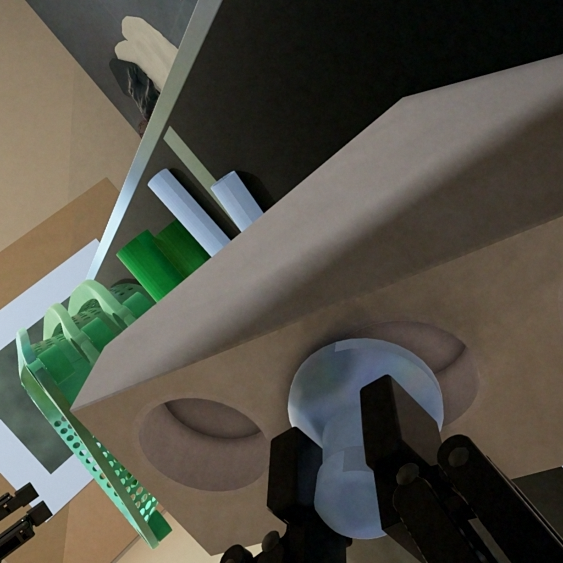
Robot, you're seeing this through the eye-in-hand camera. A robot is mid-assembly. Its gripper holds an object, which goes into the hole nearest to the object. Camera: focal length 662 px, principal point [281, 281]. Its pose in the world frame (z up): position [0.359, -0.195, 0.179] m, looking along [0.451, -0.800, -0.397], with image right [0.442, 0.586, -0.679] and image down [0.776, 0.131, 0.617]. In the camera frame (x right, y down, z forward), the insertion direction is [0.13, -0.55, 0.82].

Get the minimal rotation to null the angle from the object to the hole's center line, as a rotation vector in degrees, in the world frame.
[2, 5, -4]
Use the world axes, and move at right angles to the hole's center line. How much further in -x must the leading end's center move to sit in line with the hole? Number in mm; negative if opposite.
-0.5
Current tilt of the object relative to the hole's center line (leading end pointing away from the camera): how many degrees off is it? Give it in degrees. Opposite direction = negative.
7
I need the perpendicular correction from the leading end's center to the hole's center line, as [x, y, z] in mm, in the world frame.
[0.5, 6.6, -5.7]
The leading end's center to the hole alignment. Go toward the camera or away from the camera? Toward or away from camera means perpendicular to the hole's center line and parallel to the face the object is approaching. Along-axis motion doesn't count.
toward
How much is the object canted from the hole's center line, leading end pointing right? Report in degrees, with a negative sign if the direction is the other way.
0
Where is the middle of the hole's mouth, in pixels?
[400, 381]
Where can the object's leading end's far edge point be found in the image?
[365, 460]
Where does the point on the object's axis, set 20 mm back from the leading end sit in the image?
[362, 462]
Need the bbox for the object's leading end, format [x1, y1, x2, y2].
[290, 338, 442, 460]
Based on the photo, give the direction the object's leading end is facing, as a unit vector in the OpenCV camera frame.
[0.14, -0.45, 0.88]
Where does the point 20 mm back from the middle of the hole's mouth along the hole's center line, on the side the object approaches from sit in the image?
[402, 445]
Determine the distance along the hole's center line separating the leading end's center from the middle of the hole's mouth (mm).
4.7 mm
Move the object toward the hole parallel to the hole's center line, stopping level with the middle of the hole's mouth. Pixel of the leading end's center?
[365, 388]
